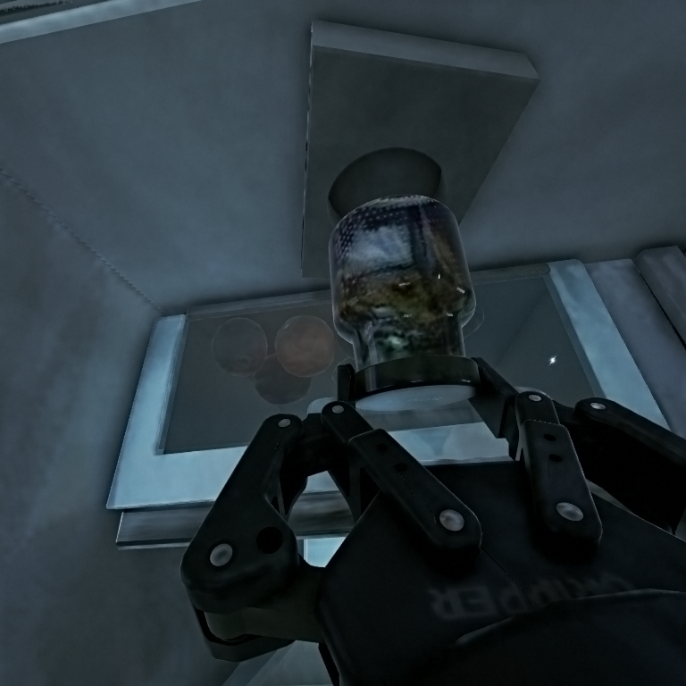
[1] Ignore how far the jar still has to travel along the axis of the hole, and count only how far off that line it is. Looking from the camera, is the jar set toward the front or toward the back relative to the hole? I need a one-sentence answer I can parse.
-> It is set toward the front.
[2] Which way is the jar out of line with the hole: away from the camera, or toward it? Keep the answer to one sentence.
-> It is out of line toward the camera.
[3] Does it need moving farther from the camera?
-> Yes.
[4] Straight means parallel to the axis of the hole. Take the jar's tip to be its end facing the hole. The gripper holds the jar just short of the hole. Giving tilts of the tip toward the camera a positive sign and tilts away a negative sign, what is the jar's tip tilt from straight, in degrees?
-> +7°
